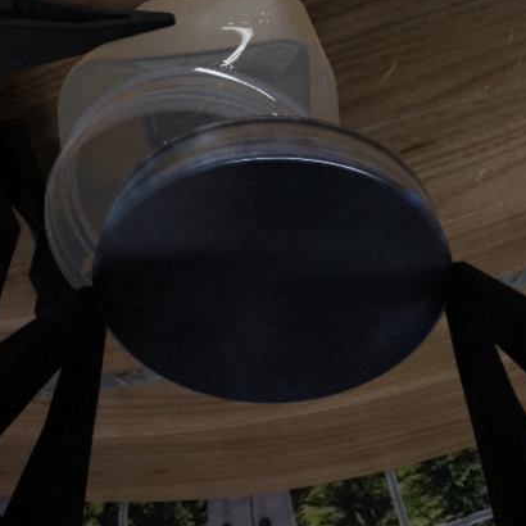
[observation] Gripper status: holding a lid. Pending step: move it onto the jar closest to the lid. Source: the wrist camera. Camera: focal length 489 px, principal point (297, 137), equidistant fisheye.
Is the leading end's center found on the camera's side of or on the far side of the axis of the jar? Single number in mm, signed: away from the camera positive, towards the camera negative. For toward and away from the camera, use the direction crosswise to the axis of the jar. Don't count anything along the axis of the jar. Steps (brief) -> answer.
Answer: Leading end at (272, 268), jar at (191, 250)
Gap along the axis ≈ 2.0 mm
Pushed straight on, it lands at (272, 263)
Its miss has a component of 8.3 px away from the camera
Scale that way ≈ 2.95 px/mm
Offset = 8.3 / 2.95 = 2.8 mm
So: 2.8
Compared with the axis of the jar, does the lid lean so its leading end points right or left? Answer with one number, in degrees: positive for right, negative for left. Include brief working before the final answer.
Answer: Leading end at (272, 268)
10 mm back along its center line: (273, 297)
If it were straight, that would be at (273, 296)
The difference has a component of 0.5 px left
At about 4.21 px/mm, that's 0.5 / 4.21 = 0.1 mm
Its tail end leans asin(0.1 / 10) = 1° that way, so its leading end points right
So: 1
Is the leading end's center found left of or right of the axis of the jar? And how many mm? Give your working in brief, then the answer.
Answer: Leading end at (272, 268), jar at (191, 250)
Gap along the axis ≈ 2.0 mm
Pushed straight on, it lands at (272, 263)
Its miss has a component of 81.2 px right
Scale that way ≈ 3.95 px/mm
Offset = 81.2 / 3.95 = 20.6 mm
So: 20.6 mm right
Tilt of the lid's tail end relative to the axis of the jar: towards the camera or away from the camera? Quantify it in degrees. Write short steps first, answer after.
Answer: If it were straight, the lid would be seen about 42° from end-on
It's seen about 43° from end-on
Its tail end leans 43 - 42 = 1° away from the camera, so its leading end points towards the camera
So: 1 deg away
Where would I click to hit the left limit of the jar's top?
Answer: (44, 235)
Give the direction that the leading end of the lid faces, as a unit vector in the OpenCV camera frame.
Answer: [-0.06, -0.47, 0.88]
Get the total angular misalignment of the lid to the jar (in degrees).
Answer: 1
